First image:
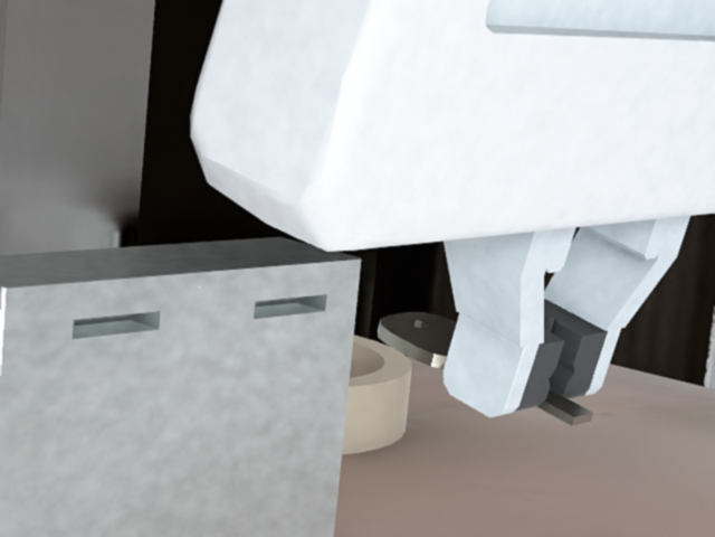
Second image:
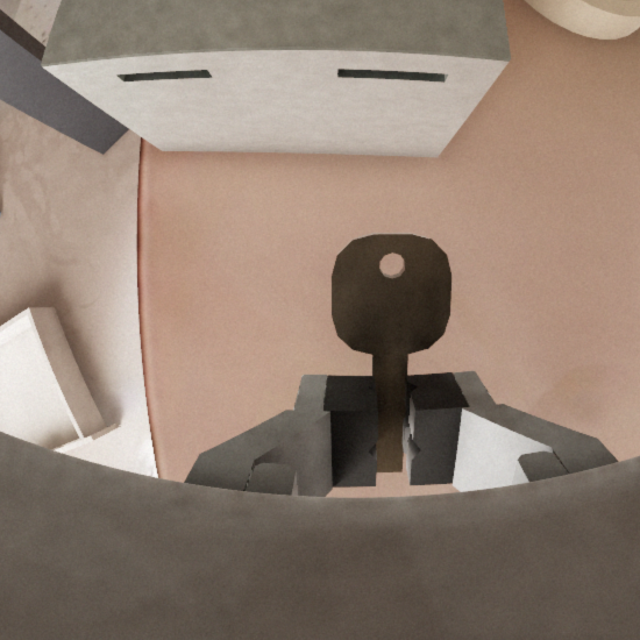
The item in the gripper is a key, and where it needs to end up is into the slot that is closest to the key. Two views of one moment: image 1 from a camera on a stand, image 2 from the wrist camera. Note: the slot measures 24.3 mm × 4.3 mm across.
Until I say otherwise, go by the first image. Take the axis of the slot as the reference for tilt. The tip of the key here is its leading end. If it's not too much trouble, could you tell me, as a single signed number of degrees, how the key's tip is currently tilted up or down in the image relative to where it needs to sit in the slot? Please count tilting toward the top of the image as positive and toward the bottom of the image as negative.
+9.9°
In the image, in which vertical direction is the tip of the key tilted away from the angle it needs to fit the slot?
Up
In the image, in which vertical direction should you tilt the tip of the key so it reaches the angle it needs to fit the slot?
Down
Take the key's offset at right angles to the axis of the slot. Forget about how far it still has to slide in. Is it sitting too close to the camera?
Yes
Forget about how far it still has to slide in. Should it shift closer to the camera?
No
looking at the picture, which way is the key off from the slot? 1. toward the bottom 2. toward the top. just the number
2
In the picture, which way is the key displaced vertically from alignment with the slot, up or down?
Up
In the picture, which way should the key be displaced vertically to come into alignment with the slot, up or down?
Down
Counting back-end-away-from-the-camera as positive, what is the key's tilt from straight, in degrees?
4.7 degrees
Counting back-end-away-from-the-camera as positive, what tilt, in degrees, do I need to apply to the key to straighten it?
-4.7 degrees
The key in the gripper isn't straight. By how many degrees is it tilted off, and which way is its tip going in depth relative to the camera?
4.7°, tip toward the camera
